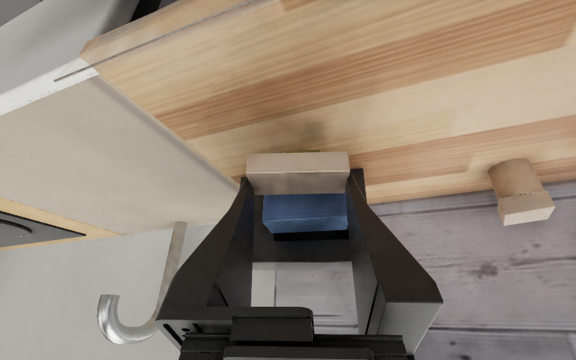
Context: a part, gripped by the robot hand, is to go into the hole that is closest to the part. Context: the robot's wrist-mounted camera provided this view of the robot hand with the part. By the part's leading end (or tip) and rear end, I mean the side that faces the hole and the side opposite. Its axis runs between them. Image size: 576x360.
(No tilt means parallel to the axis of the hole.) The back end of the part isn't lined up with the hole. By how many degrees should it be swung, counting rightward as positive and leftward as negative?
-7°
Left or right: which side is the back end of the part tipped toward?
Right
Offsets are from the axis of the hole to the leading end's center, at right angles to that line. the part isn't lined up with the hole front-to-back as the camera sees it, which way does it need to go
forward, toward the camera
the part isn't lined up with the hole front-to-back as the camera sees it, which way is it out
back, away from the camera
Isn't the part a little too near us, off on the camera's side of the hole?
No
